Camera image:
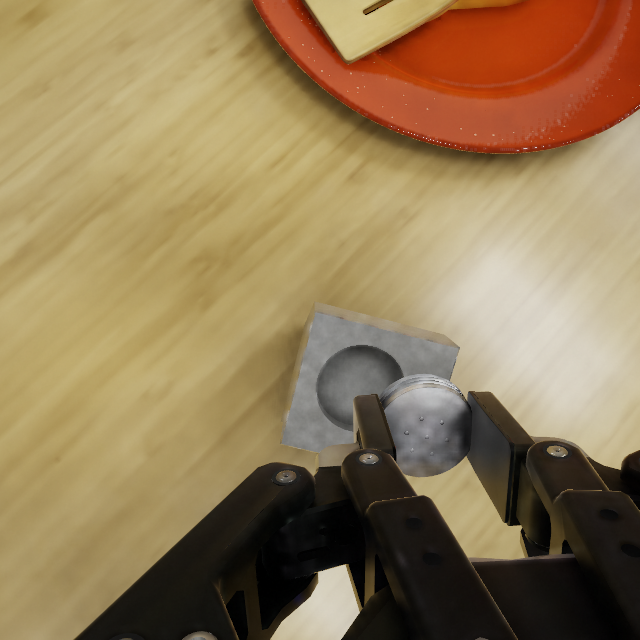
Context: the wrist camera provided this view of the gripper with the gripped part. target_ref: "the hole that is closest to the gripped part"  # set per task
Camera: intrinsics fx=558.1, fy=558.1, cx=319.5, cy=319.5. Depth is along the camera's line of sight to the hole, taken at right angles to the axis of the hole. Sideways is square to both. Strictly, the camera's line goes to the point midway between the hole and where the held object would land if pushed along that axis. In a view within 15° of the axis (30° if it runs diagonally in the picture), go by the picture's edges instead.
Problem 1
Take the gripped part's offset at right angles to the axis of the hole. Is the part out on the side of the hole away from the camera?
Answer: Yes

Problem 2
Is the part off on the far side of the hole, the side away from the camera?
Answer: Yes

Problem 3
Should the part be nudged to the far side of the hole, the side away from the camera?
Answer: No

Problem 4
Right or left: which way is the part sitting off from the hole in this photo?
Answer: right

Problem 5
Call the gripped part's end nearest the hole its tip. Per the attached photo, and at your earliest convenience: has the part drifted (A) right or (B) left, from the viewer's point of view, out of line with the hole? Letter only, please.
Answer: A

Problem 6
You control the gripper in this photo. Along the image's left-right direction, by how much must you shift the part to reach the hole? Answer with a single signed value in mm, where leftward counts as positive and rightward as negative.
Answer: +14 mm

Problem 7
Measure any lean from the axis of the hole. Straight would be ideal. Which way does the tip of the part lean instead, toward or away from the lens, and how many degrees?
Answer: Toward the lens, 8°

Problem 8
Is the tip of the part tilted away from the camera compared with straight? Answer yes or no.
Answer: no

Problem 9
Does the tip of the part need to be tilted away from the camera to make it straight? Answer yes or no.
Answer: yes
